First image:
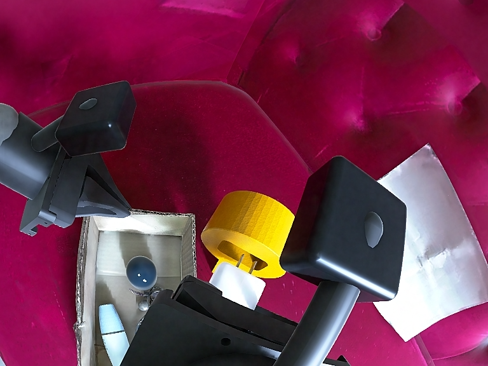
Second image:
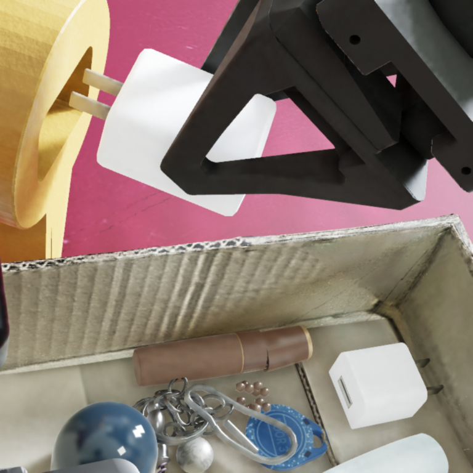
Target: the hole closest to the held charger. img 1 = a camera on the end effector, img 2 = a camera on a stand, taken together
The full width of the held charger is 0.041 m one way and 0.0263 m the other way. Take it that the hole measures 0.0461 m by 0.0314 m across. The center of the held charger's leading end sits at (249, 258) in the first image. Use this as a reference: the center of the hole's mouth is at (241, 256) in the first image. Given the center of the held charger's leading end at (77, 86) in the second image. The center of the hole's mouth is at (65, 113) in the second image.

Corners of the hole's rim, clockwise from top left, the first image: (223, 238), (270, 264), (257, 271), (215, 248)
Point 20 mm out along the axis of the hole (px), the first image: (232, 275)
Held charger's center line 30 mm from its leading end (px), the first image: (234, 288)
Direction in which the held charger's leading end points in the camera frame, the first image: [0.41, -0.74, 0.54]
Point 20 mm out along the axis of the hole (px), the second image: (121, 133)
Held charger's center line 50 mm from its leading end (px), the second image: (216, 143)
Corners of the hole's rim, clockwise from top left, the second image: (94, 38), (87, 104), (36, 190), (39, 125)
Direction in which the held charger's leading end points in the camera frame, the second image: [-0.93, -0.37, -0.08]
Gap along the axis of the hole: 2 mm
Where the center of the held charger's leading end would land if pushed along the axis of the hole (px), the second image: (72, 84)
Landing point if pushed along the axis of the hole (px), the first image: (249, 256)
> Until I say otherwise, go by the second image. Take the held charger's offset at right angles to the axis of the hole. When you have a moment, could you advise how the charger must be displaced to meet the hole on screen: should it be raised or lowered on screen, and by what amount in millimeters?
Lowered, 10 mm
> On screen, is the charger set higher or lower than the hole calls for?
higher
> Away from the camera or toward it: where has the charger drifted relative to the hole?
Toward it
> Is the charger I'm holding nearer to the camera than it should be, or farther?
It's nearer than it should be.
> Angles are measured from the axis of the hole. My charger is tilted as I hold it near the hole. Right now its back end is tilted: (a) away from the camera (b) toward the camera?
a
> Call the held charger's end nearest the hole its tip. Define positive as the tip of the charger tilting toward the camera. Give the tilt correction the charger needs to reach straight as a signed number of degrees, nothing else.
-4
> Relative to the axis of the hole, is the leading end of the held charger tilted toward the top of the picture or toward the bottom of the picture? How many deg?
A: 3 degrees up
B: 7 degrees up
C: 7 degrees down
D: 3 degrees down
A
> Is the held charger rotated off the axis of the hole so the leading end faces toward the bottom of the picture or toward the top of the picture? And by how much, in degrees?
Up, 3 degrees
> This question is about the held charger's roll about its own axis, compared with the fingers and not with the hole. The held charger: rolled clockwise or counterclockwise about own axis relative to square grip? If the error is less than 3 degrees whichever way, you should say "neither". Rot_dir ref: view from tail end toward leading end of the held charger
neither
